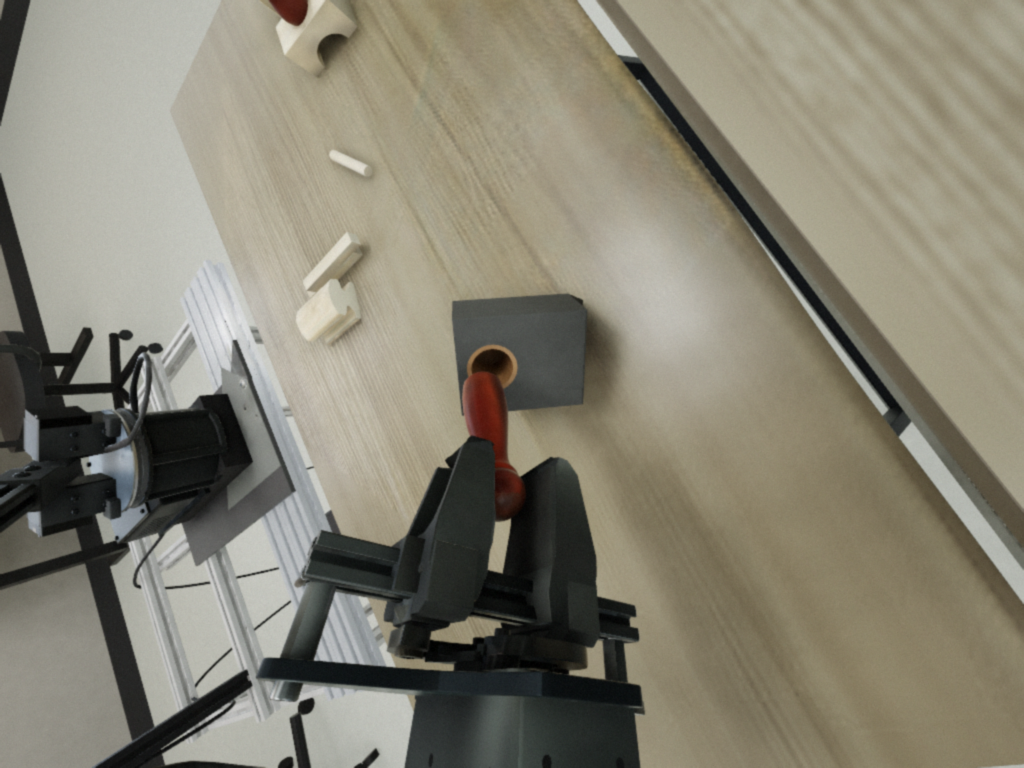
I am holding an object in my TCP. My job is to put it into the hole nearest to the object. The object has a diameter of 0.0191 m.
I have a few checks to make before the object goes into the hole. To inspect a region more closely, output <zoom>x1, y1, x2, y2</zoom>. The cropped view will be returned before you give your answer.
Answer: <zoom>360, 280, 590, 510</zoom>
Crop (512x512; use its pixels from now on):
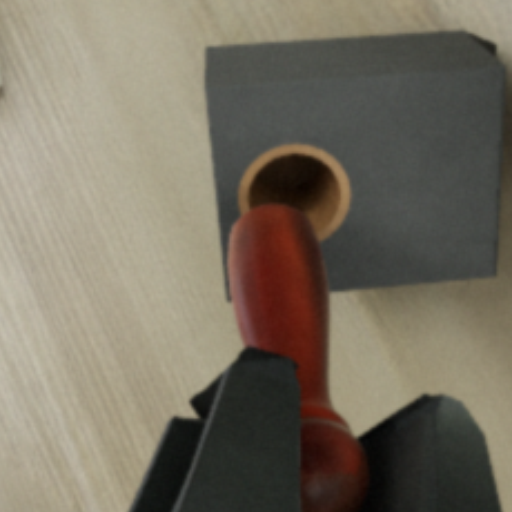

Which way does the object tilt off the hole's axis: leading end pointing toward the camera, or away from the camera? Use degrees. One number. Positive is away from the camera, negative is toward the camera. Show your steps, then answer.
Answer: Leading end at (272, 238)
50 mm back along its center line: (297, 411)
If it were straight, that would be at (291, 373)
The difference has a component of 40.4 px away from the camera
At about 5.19 px/mm, that's 40.4 / 5.19 = 7.8 mm
Its tail end leans asin(7.8 / 50) = 9° that way, so its leading end points toward the camera
Final answer: -9
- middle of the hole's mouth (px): (294, 197)
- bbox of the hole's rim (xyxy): [248, 153, 340, 239]
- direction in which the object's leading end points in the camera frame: [-0.14, -0.55, 0.82]
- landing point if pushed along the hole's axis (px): (267, 202)
